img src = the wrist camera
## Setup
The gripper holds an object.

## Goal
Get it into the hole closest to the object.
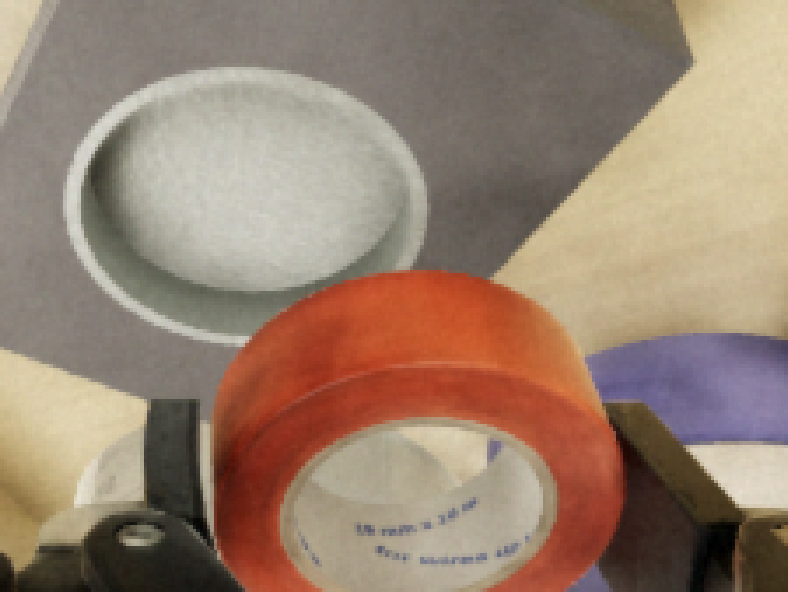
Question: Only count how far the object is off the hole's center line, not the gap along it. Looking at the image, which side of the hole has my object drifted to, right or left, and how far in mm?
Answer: Right, 23.7 mm
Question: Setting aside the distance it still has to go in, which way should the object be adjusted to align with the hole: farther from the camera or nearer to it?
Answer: Nearer
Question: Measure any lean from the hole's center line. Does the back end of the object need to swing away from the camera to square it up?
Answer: Yes
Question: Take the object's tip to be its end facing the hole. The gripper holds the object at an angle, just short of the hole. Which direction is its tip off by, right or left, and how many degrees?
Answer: Left, 5 degrees
